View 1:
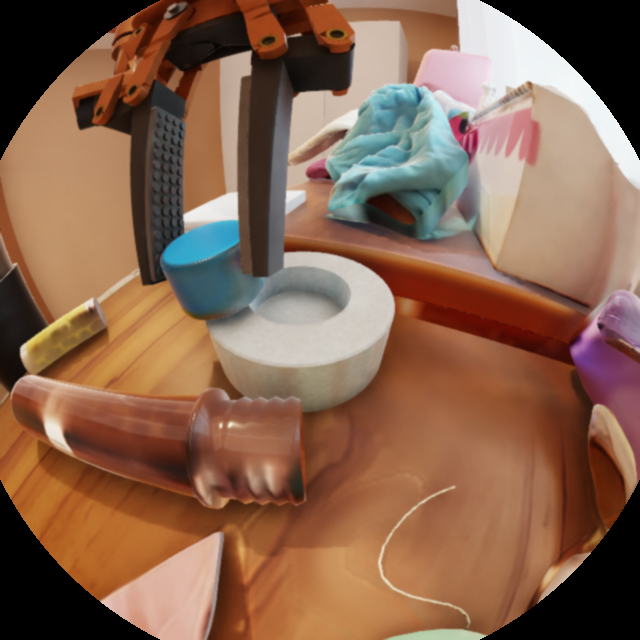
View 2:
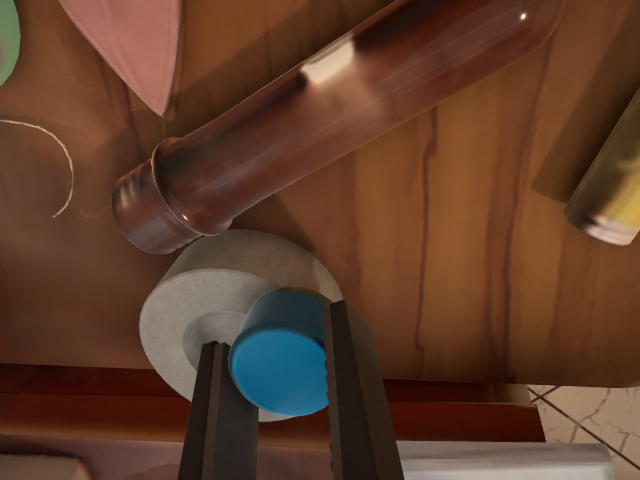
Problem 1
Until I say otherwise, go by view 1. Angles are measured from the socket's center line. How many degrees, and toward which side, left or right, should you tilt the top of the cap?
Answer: 5 degrees, right

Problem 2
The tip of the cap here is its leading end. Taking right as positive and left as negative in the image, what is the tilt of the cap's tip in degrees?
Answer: 5°

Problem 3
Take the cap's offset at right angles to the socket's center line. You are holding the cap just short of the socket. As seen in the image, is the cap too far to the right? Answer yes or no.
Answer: No

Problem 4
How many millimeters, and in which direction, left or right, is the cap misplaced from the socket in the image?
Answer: 27.8 mm, left

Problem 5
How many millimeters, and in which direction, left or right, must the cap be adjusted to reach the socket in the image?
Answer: 27.8 mm, right

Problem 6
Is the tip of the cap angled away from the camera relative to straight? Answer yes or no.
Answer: yes

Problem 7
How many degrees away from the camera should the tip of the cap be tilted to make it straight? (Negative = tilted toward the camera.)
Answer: -4°
